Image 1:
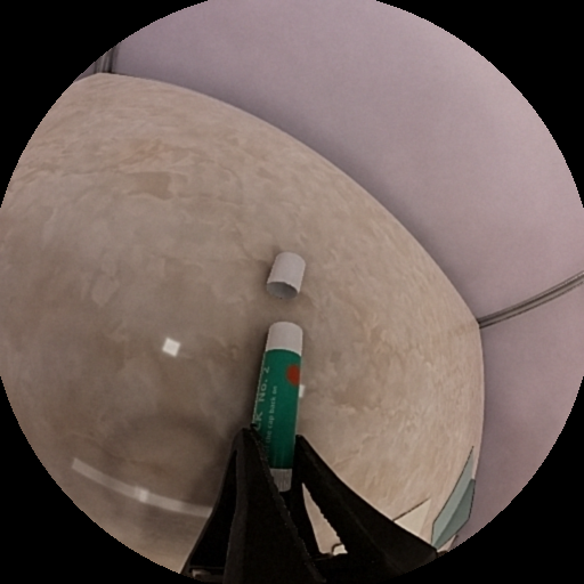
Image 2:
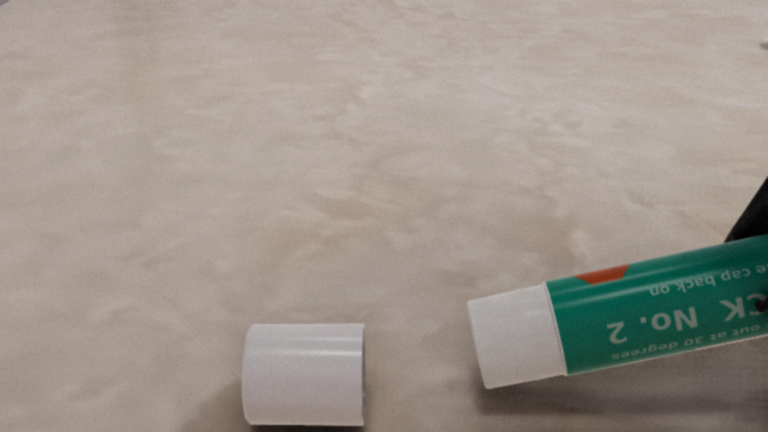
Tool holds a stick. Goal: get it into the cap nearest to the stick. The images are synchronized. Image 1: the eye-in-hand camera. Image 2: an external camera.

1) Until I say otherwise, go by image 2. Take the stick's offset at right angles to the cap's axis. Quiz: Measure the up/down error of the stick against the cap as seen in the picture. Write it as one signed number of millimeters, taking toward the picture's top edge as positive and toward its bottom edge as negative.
+6 mm
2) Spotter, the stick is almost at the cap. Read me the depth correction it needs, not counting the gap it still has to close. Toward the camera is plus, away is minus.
+6 mm
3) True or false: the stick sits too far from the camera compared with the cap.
True
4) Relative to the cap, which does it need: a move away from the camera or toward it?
toward
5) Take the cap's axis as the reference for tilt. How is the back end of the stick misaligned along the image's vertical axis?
Tilted up
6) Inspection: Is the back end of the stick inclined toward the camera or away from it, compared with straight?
The back end is inclined 8° toward the camera.
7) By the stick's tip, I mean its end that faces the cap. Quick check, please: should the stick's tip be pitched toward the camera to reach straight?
Yes
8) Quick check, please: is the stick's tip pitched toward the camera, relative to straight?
No
